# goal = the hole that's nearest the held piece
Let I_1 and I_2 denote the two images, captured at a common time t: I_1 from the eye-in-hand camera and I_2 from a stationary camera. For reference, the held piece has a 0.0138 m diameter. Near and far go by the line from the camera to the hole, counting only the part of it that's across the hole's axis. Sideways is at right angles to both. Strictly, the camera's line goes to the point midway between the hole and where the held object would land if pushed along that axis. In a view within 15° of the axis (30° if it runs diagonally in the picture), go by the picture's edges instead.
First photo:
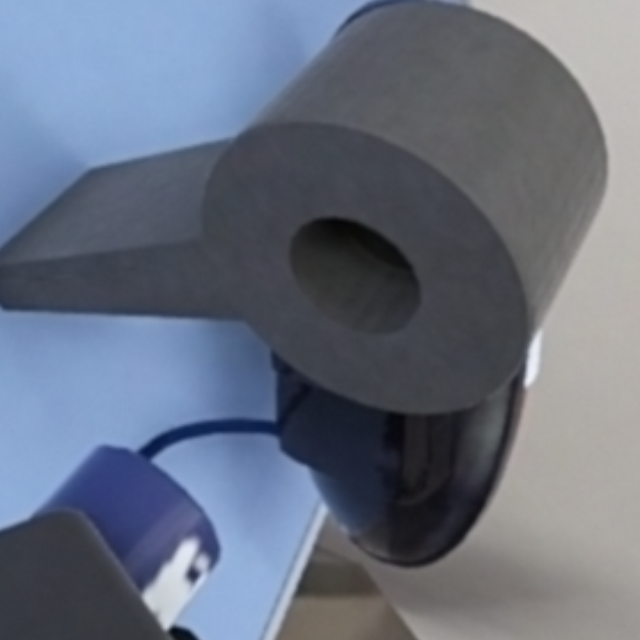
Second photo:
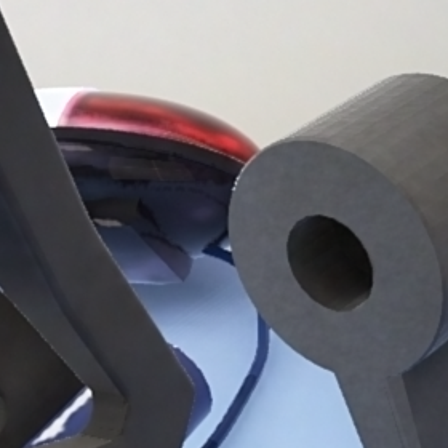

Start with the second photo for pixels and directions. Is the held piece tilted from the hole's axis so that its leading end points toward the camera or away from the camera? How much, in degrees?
0 deg
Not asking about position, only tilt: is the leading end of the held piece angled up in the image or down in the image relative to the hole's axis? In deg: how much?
Up, 9 deg
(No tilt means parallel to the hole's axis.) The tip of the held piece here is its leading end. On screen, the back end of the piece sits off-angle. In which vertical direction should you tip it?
Up
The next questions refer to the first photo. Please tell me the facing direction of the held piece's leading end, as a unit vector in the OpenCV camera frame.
[0.57, -0.59, 0.57]
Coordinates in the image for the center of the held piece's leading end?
(165,491)
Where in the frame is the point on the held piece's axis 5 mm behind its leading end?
(126,538)
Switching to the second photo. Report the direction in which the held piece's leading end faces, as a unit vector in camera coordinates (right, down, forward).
[0.59, -0.59, 0.55]
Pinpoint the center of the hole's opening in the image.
(329,263)
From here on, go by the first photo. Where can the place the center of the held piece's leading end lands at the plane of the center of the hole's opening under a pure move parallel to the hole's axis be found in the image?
(337,263)
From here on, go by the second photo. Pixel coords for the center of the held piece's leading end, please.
(174,374)
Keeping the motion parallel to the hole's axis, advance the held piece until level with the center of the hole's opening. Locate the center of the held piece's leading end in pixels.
(321,272)
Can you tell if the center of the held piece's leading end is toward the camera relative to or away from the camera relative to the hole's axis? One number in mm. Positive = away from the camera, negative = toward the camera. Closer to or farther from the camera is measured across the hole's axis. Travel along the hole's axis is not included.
+2.2
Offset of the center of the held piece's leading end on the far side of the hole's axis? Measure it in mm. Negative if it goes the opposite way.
+2.2
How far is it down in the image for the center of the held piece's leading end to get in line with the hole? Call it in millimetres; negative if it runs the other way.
-0.4
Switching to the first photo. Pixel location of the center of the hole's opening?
(353,277)
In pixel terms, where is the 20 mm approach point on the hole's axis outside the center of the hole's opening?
(257,408)
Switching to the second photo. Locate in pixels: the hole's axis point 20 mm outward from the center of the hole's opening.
(240,325)
